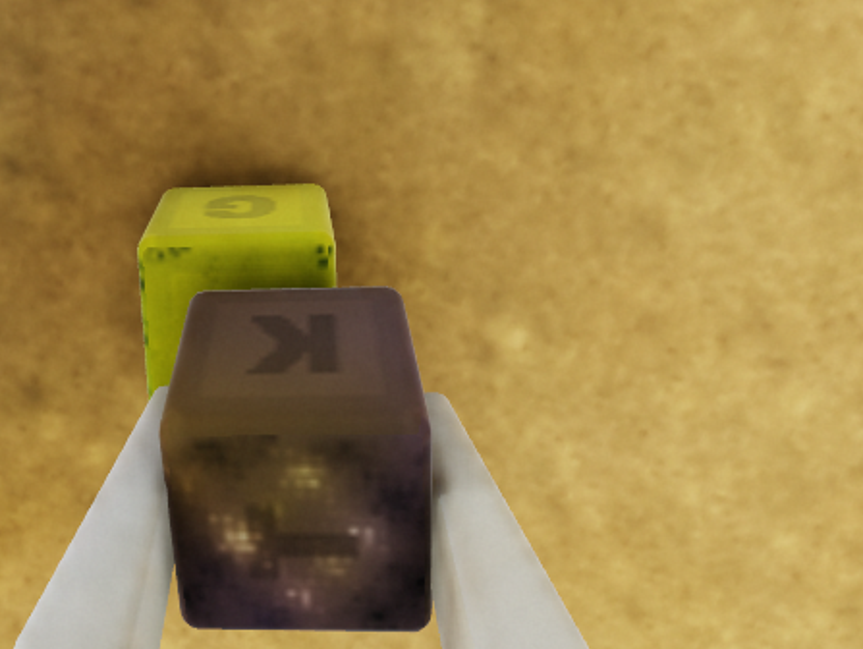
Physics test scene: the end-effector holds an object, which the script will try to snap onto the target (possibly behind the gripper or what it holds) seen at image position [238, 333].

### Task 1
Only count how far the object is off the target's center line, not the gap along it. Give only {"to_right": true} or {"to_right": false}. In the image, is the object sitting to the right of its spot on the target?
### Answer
{"to_right": true}

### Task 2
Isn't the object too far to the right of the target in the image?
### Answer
Yes

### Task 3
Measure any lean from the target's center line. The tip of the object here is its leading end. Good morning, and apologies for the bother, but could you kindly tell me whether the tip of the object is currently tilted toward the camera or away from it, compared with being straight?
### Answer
Toward

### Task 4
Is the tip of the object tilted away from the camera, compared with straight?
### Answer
No

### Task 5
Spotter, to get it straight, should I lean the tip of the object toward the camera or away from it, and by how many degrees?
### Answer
Away from the camera, 8°

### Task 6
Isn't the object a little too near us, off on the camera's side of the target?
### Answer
No

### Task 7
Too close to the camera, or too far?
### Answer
Too far.

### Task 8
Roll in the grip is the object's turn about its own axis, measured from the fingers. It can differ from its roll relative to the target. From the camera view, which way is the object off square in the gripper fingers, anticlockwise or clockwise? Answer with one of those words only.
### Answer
anticlockwise

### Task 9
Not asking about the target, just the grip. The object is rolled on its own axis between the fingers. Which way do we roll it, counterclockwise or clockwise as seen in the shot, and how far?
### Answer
Clockwise, 3°

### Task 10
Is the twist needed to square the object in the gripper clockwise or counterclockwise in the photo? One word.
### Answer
clockwise
